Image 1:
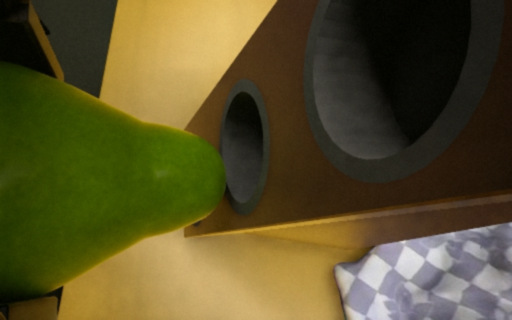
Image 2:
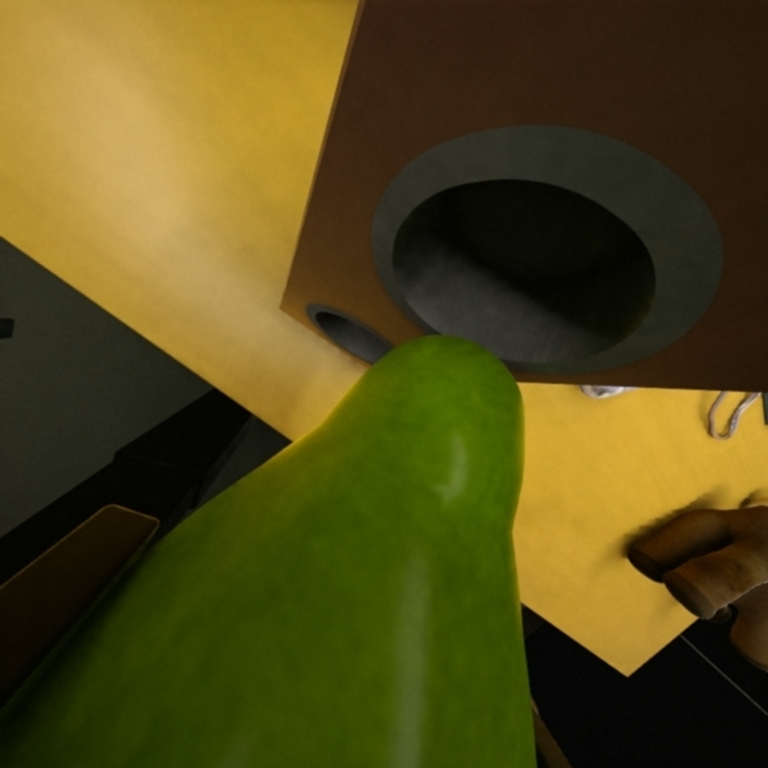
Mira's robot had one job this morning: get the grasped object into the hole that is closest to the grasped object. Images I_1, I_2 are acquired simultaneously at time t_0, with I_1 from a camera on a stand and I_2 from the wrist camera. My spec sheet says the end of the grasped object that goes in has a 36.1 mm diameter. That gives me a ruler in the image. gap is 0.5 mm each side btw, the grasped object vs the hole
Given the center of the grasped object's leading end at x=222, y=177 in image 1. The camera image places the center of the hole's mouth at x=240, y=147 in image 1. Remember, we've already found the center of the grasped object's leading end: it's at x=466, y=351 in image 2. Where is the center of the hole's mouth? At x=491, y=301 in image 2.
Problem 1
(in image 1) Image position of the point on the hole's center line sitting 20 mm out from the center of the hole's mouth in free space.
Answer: x=180, y=146
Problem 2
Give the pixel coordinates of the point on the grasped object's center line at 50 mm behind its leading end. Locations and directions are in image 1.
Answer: x=62, y=182
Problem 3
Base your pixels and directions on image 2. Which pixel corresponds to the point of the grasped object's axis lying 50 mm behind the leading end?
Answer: x=349, y=591
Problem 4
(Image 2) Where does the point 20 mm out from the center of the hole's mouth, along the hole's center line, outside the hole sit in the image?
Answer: x=438, y=408
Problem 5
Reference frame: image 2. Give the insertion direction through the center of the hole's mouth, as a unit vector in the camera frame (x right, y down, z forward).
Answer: [0.48, -0.86, 0.19]
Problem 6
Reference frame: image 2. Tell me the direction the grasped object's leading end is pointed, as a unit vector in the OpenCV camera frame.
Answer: [0.47, -0.86, 0.19]
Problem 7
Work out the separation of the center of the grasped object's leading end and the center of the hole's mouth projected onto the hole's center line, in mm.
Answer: 3 mm
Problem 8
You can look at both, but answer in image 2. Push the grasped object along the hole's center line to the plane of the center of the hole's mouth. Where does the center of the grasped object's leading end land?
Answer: x=473, y=338
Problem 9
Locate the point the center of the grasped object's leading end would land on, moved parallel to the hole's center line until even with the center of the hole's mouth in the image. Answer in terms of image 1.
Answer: x=231, y=177
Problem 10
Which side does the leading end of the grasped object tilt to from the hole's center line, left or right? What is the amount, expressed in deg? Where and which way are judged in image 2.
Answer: 0°
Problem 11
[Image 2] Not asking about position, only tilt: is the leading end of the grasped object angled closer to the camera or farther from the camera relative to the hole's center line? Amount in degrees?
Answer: 0°
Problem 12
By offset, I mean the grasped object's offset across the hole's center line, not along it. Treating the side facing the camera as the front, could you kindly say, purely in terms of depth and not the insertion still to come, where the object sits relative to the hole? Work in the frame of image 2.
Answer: Behind it
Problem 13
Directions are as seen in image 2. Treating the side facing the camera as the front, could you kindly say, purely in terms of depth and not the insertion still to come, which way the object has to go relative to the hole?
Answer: Toward the front
